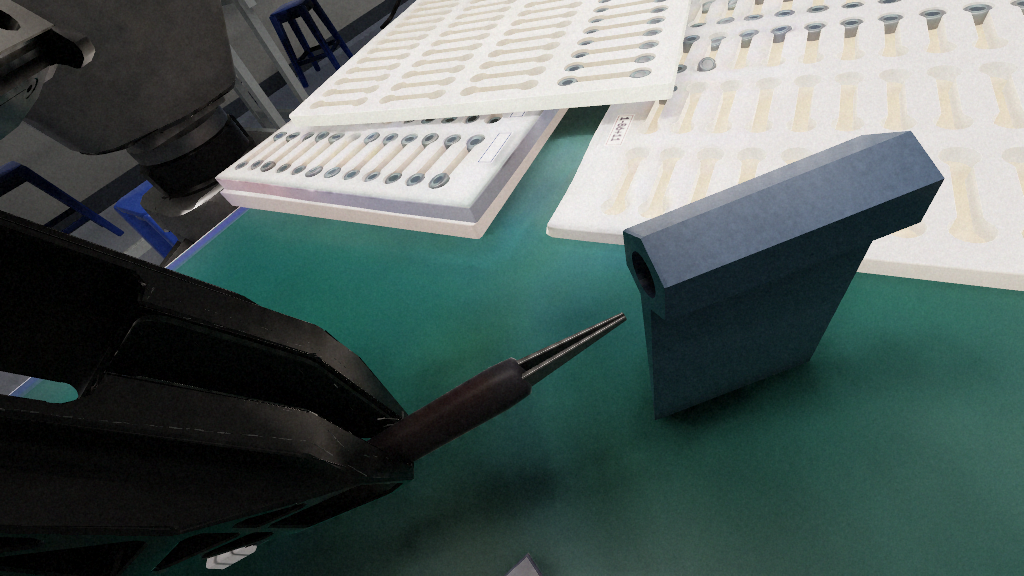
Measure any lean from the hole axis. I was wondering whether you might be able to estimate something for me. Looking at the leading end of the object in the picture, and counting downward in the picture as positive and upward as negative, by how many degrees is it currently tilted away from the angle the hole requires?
-9°

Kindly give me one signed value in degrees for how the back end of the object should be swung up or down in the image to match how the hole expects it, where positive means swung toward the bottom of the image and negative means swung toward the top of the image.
-9°

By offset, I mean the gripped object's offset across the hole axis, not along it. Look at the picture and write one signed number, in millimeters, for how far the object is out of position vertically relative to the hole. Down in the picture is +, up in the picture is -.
+6 mm

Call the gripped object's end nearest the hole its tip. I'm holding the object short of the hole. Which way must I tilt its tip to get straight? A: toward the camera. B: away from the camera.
B

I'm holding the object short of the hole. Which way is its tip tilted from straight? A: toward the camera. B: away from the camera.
A

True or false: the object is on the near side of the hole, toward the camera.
False

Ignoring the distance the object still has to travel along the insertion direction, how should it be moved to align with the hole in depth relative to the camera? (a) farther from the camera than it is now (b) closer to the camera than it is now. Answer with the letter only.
b

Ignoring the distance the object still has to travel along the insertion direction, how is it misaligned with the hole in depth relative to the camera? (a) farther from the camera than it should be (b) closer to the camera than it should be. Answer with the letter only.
a
